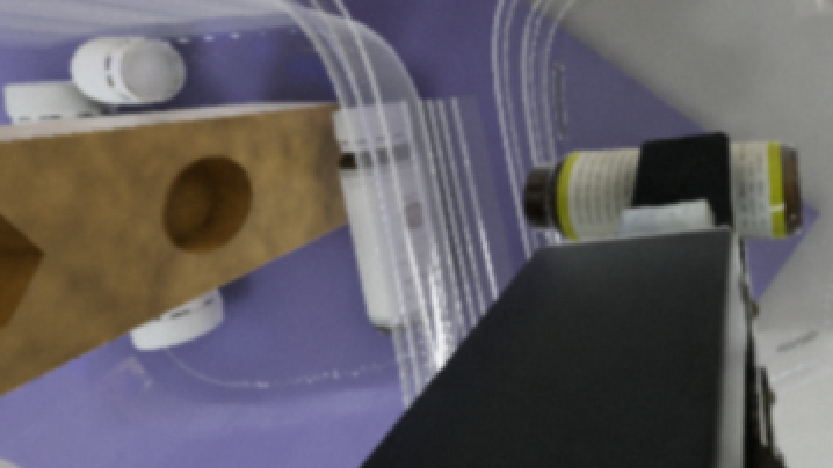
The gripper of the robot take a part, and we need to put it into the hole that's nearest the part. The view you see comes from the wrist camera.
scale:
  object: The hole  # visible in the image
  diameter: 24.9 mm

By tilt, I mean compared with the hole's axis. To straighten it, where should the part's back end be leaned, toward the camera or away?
It should be leaned away from the camera.
